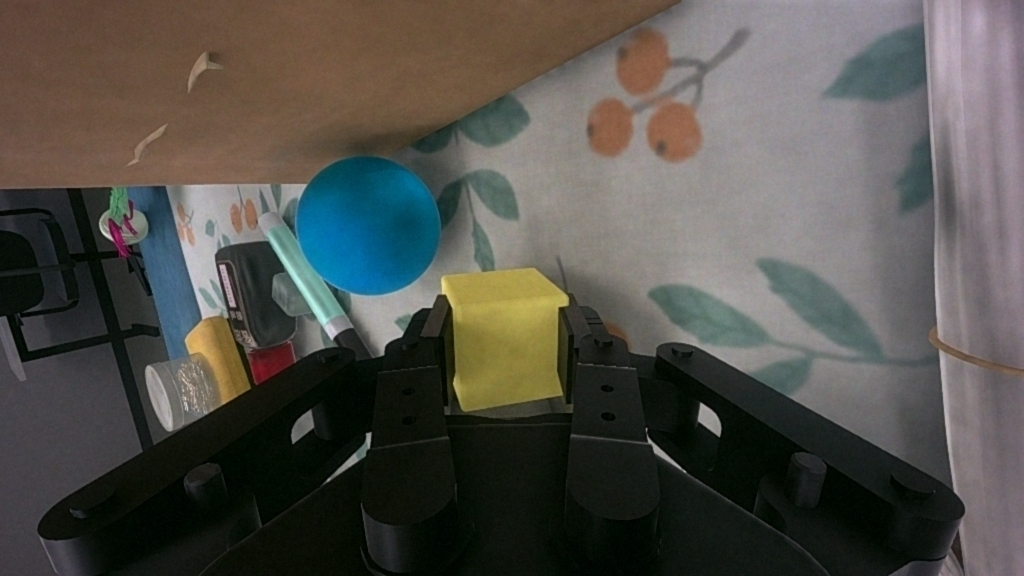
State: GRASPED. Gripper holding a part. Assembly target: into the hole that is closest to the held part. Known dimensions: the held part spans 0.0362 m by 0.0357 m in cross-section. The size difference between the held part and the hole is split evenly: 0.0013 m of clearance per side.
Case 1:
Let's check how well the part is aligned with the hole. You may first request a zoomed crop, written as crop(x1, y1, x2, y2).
crop(350, 230, 590, 470)
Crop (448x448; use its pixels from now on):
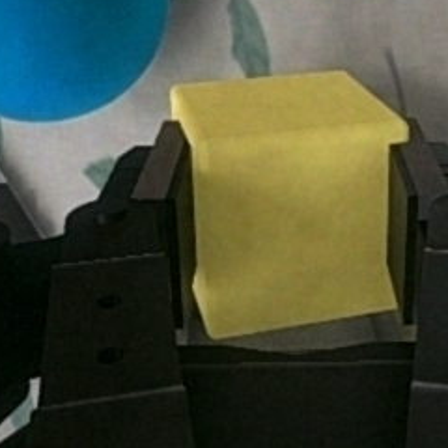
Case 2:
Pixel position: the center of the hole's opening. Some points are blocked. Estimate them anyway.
(284, 295)
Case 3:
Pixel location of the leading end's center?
(284, 278)
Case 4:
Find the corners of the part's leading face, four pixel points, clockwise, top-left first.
(178, 250), (342, 227), (407, 310), (209, 344)
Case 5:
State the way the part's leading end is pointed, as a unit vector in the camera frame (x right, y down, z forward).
[0.01, 0.95, 0.30]
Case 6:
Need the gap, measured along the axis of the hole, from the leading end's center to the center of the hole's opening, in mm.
1
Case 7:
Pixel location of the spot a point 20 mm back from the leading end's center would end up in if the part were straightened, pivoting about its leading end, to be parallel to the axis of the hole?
(284, 181)
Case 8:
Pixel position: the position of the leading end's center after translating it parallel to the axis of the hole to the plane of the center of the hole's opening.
(284, 284)
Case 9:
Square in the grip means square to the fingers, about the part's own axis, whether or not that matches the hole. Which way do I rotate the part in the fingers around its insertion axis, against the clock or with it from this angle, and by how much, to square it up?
With the clock, 15°
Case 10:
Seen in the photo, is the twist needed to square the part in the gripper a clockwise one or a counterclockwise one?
It's a clockwise twist.
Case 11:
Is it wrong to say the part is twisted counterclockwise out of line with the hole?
No
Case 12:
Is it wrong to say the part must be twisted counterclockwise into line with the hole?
Yes
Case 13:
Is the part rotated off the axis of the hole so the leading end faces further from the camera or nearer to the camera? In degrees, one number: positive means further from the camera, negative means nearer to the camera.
2
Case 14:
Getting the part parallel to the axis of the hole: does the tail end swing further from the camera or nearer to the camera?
further
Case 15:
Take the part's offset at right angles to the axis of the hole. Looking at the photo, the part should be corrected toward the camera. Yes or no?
Yes
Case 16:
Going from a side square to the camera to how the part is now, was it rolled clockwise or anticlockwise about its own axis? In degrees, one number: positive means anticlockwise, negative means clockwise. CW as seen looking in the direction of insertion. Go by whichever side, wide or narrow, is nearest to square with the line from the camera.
15
